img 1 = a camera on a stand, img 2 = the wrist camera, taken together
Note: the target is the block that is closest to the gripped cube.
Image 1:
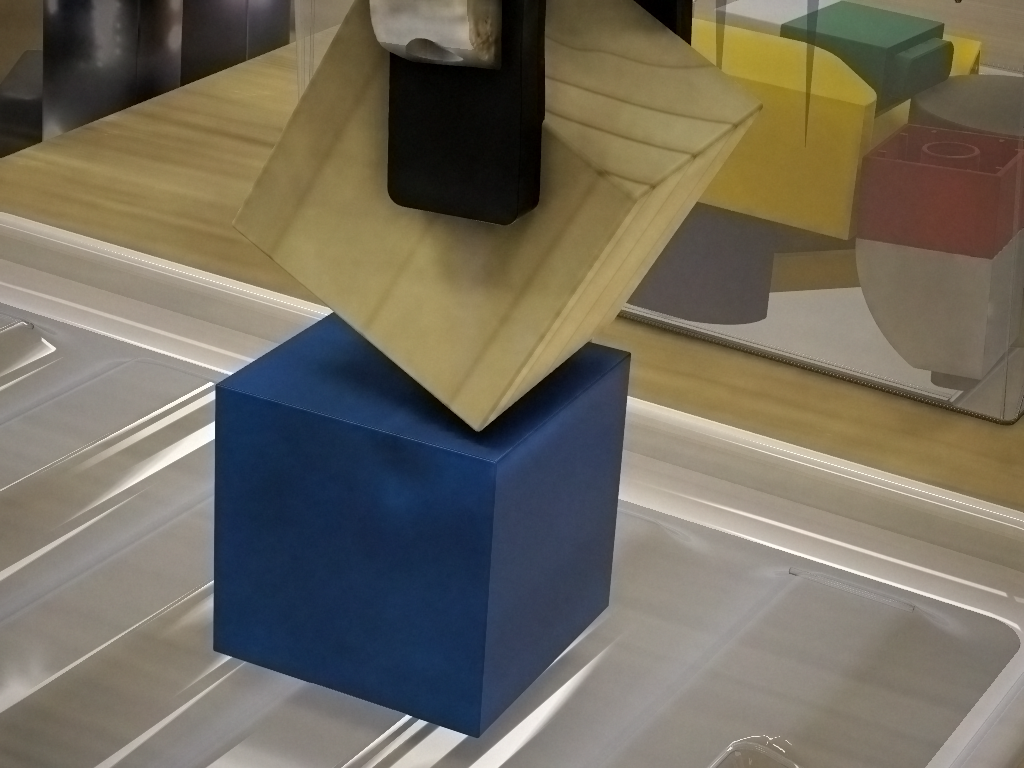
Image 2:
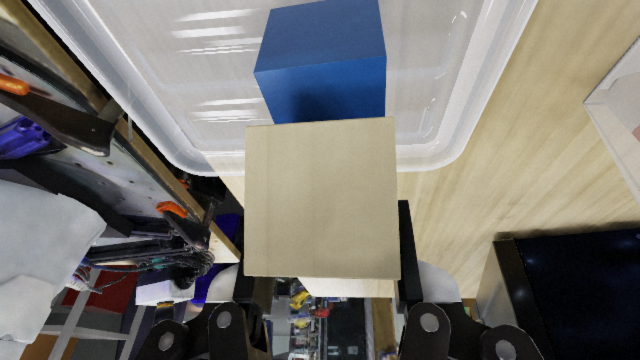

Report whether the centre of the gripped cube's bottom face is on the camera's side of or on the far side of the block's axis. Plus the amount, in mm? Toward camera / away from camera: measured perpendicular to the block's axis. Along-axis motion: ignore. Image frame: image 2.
camera's side, 1.4 mm
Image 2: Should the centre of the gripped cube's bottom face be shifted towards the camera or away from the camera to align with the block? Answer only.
away
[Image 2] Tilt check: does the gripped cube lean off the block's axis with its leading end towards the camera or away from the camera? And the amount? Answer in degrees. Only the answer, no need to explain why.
towards, 28.2°
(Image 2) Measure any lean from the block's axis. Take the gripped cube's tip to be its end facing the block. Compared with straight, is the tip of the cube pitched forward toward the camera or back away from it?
The tip is pitched forward toward the camera.
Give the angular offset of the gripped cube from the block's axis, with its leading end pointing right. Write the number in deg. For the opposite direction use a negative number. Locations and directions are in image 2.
-3.0
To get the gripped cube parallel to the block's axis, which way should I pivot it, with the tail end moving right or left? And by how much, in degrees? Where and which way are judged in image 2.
left, 3.0°
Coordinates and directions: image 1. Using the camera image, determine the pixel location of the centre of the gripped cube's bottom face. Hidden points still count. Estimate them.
(429, 276)
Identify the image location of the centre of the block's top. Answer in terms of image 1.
(429, 367)
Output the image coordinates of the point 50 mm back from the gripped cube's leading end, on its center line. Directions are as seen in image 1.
(572, 47)
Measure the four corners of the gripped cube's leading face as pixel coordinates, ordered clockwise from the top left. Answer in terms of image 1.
(228, 226), (386, 136), (612, 322), (477, 434)
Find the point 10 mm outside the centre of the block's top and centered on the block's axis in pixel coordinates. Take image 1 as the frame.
(432, 312)
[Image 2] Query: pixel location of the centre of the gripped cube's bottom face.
(327, 139)
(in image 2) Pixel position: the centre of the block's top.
(327, 114)
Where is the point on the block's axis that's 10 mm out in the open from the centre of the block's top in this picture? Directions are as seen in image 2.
(326, 131)
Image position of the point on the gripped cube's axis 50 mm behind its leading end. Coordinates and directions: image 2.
(330, 260)
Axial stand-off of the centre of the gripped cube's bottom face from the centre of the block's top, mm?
15.9 mm
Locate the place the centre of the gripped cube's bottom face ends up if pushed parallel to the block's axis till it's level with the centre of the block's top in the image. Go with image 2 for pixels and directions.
(328, 112)
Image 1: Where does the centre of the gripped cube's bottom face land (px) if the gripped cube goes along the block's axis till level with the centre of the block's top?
(424, 363)
